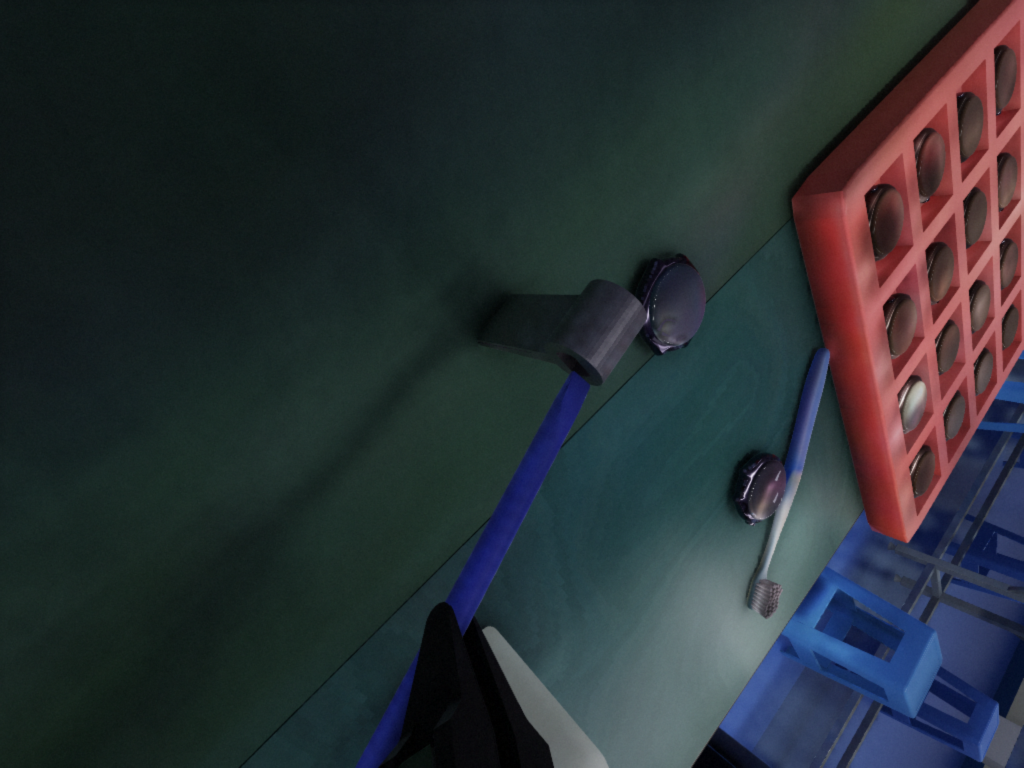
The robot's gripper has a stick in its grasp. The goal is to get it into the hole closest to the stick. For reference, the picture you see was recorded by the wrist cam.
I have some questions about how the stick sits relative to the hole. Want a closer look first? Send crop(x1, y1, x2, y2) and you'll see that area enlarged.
crop(530, 330, 650, 450)
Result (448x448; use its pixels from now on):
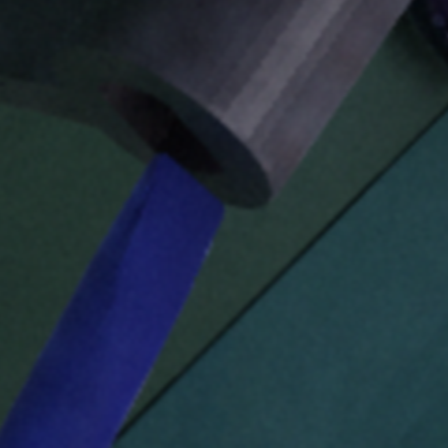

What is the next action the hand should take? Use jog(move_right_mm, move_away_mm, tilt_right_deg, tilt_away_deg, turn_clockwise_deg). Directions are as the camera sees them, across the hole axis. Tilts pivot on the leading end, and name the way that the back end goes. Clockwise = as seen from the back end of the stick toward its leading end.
jog(-4.6, 2.8, -6, 6, 0)

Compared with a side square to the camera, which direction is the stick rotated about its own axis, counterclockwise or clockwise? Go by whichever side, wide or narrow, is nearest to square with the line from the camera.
clockwise

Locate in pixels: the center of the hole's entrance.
(160, 129)

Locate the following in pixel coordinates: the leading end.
(192, 178)

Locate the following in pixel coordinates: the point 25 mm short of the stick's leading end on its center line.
(54, 439)

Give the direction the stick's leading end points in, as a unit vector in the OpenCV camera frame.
[0.48, -0.82, 0.31]

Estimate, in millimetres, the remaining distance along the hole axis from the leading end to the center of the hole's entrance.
3 mm

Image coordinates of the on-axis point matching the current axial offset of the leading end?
(141, 155)
